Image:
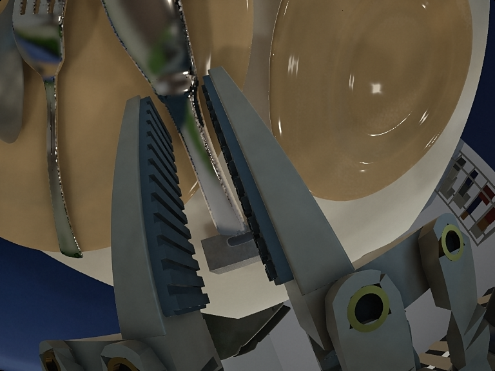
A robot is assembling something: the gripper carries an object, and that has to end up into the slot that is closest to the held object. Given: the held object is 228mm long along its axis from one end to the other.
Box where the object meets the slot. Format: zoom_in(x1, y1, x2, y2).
zoom_in(190, 170, 290, 270)
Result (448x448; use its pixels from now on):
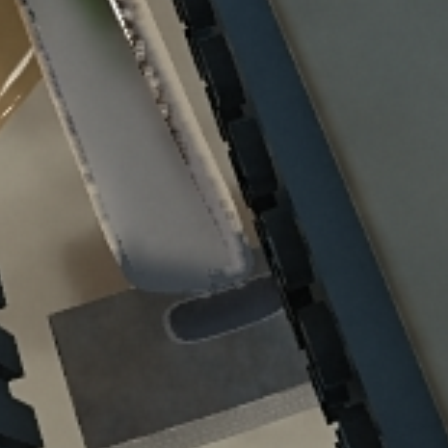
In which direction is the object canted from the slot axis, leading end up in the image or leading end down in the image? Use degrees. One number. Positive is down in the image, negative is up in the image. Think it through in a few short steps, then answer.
Leading end at (196, 283)
50 mm back along its center line: (127, 121)
If it were straight, that would be at (151, 169)
The difference has a component of 49.7 px up in the image
At about 8.58 px/mm, that's 49.7 / 8.58 = 5.8 mm
Its tail end leans asin(5.8 / 50) = 7° that way, so its leading end points down in the image
Answer: 7
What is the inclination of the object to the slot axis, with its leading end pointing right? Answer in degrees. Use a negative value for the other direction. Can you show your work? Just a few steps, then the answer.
Leading end at (196, 283)
50 mm back along its center line: (127, 121)
If it were straight, that would be at (151, 169)
The difference has a component of 26.6 px left
At about 9.14 px/mm, that's 26.6 / 9.14 = 2.9 mm
Its tail end leans asin(2.9 / 50) = 3° that way, so its leading end points right
Answer: 3
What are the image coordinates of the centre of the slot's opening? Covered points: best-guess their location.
(228, 309)
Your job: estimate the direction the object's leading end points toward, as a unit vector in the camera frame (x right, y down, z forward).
[0.09, 0.55, 0.83]
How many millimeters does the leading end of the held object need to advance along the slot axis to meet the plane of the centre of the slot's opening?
Unclear from nearly end-on: probably 9 to 27 mm. A look from the side would help.
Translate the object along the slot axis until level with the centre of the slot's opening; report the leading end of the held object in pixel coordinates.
(205, 307)
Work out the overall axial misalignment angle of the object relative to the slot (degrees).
7 degrees
